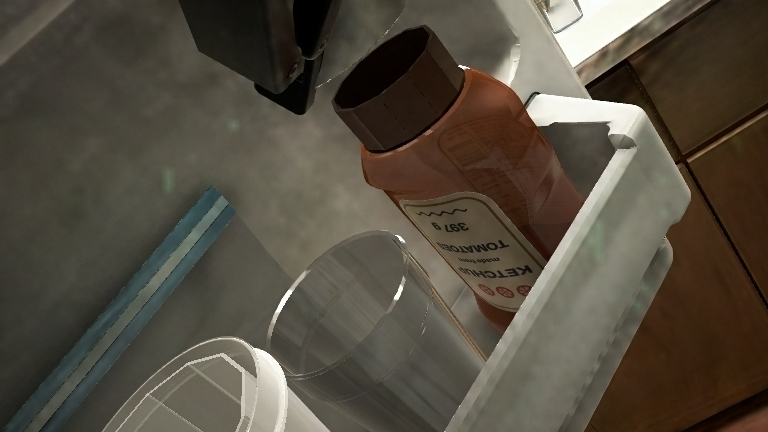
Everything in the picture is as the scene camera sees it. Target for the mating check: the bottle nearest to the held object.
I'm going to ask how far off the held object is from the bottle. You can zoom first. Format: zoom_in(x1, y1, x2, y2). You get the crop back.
zoom_in(270, 0, 500, 230)
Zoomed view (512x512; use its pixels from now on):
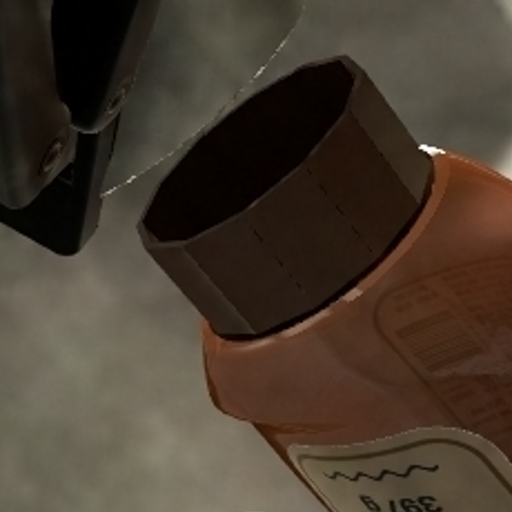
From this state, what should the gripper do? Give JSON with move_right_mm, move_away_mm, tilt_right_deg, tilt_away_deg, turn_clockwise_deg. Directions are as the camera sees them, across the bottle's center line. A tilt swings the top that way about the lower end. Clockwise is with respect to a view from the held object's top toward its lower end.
{"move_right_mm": 3.3, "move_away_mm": 0.2, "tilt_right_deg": 0, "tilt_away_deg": -1, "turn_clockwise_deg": 0}
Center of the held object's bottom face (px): (175, 93)
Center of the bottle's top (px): (246, 149)
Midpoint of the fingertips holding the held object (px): (113, 120)
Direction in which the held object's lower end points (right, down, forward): [0.60, 0.66, 0.45]
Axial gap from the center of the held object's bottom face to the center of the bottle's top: 15.1 mm
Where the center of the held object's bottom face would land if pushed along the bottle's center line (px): (231, 162)
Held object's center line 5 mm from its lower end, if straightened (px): (156, 69)
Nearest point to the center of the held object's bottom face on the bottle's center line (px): (190, 80)
